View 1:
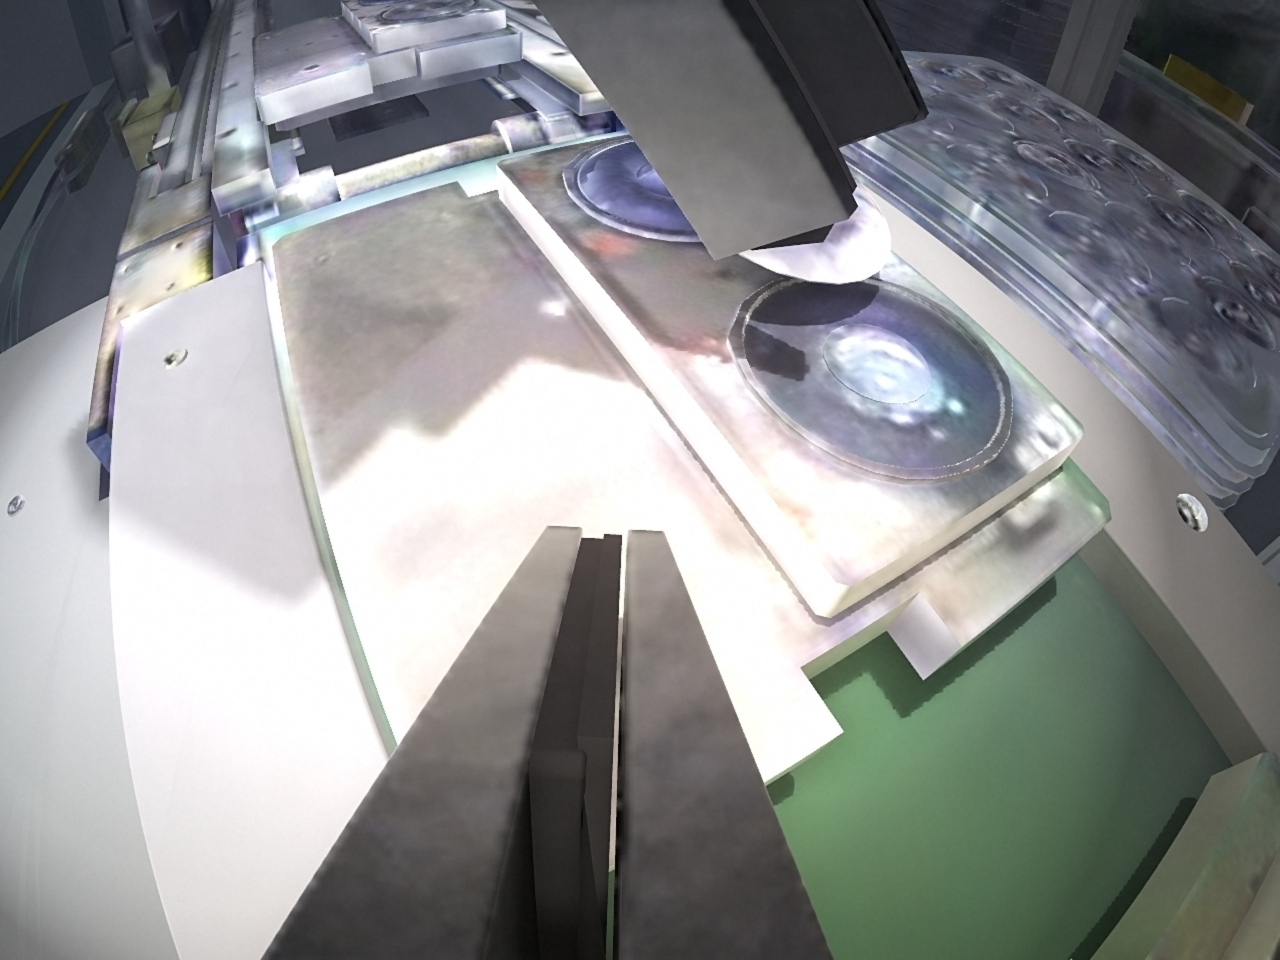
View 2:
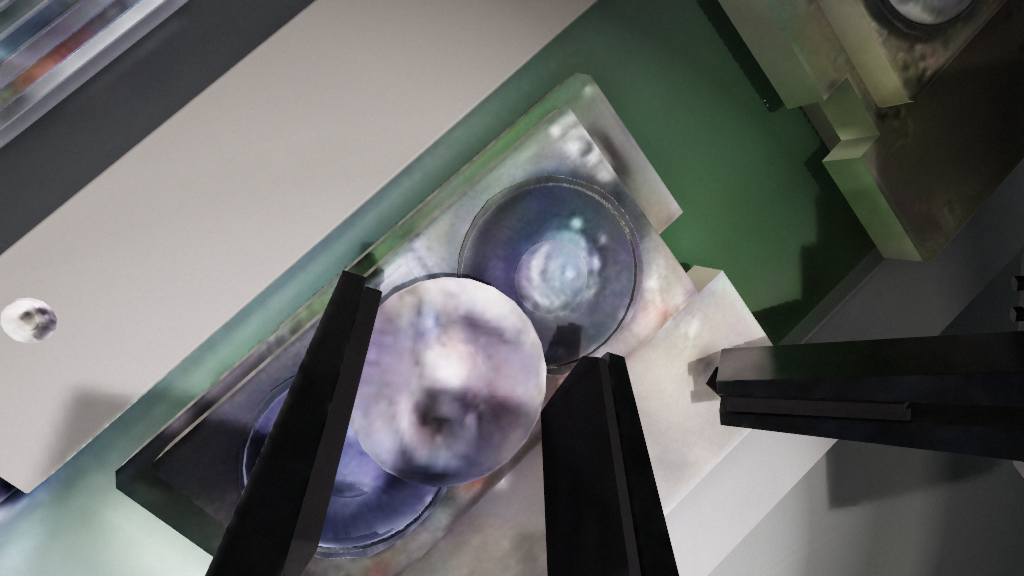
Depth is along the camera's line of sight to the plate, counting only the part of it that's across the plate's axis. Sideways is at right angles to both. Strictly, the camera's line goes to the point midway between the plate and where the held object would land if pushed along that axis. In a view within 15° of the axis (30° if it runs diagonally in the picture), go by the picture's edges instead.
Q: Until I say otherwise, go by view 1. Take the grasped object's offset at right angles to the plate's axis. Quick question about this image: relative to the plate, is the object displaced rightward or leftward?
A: It's displaced rightward.
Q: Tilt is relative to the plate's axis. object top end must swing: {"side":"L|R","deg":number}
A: {"side":"L","deg":13.0}
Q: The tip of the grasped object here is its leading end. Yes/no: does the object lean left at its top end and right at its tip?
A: no
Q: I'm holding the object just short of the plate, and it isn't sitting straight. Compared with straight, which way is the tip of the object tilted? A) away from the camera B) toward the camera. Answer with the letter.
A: A
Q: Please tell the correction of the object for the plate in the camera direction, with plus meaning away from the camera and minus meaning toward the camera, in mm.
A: -3.1 mm
